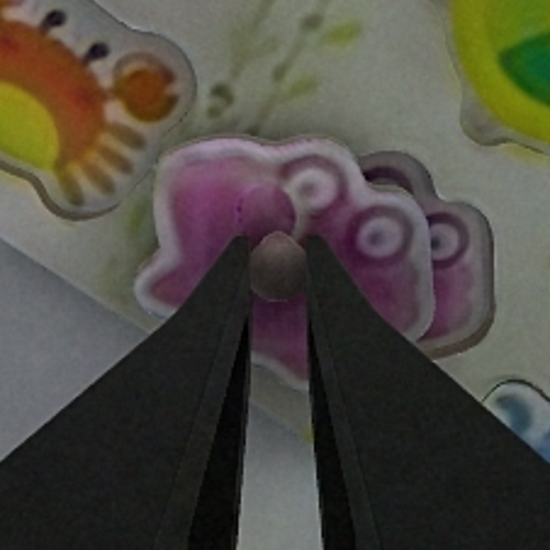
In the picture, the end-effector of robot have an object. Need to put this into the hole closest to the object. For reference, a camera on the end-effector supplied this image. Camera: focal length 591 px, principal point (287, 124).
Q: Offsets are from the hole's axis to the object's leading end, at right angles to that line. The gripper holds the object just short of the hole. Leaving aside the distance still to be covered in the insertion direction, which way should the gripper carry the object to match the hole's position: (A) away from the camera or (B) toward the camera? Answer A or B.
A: A
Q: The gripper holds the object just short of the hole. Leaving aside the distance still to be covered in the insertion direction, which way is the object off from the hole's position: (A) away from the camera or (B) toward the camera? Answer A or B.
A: B
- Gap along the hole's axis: 3 mm
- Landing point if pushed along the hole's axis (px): (287, 246)
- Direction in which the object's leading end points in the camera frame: [-0.03, -0.29, 0.96]
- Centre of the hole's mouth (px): (359, 267)
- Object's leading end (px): (287, 254)
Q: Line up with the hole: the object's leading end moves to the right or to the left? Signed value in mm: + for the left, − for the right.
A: -15
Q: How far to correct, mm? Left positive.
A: -15 mm
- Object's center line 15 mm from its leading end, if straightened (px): (289, 296)
